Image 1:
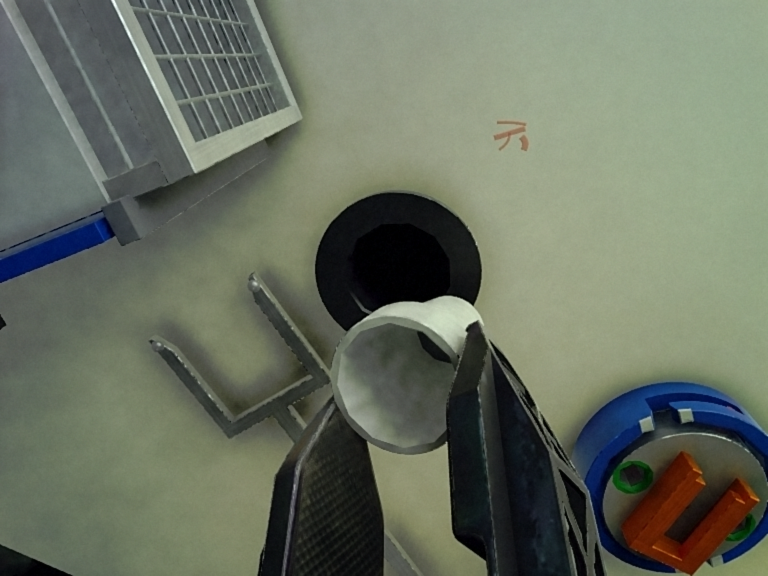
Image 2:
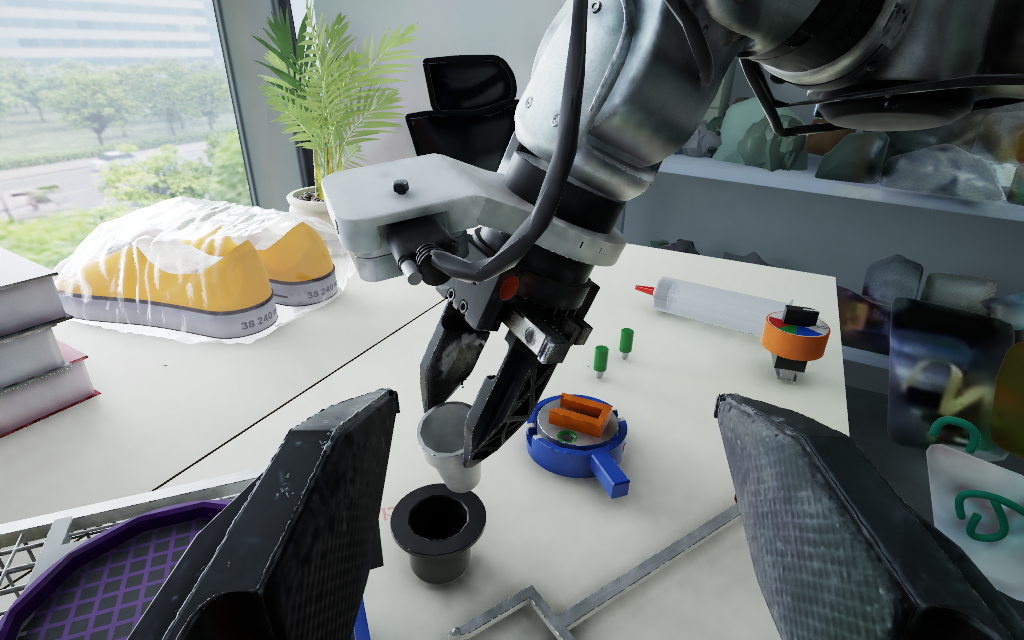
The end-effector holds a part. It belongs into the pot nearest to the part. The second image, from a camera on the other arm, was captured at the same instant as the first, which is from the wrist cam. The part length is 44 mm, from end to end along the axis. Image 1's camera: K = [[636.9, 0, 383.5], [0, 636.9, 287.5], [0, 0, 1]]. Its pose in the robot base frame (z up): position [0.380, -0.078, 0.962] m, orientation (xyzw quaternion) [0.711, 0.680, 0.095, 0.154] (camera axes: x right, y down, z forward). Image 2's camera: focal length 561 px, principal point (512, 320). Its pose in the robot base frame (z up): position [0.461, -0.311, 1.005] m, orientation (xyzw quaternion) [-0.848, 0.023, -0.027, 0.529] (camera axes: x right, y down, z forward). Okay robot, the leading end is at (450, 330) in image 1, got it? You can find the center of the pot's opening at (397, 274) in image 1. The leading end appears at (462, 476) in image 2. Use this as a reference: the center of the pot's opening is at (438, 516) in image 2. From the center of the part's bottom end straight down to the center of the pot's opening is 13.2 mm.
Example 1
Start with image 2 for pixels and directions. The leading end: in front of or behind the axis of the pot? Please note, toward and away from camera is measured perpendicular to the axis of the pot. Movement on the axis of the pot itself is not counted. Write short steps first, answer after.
Image 2: leading end at (462, 476), pot at (438, 516)
Image 1: leading end at (450, 330), pot at (397, 274)
Let g be the gap along the axis, d the offset away from image 2's camera, and s the offset to the right in image 2
s ≈ 13.5 mm
In image 2 it looks 19.2 mm out along the axis: 0.71 g + 0.71 d - 0.02 s = 19.2
In image 1 it looks 17.3 mm across the axis (right is positive): 0.97 d + 0.26 s = 17.3
Solving: g = 13.2 mm, d = 14.2 mm
Final answer: behind
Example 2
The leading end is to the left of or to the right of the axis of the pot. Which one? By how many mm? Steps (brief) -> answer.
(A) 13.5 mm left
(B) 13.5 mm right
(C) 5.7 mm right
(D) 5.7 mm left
Leading end at (462, 476), pot at (438, 516)
Gap along the axis ≈ 13.2 mm
Pushed straight in, it lands at (463, 494)
Its miss has a component of 25.3 px to the right
Scale that way ≈ 1.88 px/mm
Offset = 25.3 / 1.88 = 13.5 mm
Final answer: B
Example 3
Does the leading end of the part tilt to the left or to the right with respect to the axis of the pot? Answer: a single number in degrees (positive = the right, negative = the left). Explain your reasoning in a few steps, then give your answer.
Leading end at (462, 476)
30 mm back along its center line: (454, 444)
If it were straight, that would be at (461, 431)
The difference has a component of 8.2 px to the left
At about 1.97 px/mm, that's 8.2 / 1.97 = 4.2 mm
Its tail end leans asin(4.2 / 30) = 8° that way, so its leading end points to the right
Final answer: 8
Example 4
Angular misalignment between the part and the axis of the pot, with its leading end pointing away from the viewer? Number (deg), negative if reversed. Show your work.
Leading end at (462, 476)
30 mm back along its center line: (454, 444)
If it were straight, that would be at (461, 431)
The difference has a component of 10.3 px toward the viewer
At about 1.23 px/mm, that's 10.3 / 1.23 = 8.4 mm
Its tail end leans asin(8.4 / 30) = 16° that way, so its leading end points away from the viewer
Final answer: 16
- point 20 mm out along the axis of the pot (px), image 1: (393, 298)
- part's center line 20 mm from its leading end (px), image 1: (429, 352)
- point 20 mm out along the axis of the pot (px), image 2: (437, 487)
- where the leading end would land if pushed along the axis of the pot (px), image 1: (449, 312)
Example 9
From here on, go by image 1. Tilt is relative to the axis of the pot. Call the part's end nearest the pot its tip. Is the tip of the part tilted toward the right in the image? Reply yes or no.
yes
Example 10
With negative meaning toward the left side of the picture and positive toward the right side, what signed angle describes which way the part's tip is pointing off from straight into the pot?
+17°
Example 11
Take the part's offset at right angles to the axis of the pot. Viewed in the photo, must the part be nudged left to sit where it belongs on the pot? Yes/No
Yes
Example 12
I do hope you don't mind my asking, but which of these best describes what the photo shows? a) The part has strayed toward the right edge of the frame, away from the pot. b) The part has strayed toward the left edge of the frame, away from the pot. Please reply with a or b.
a
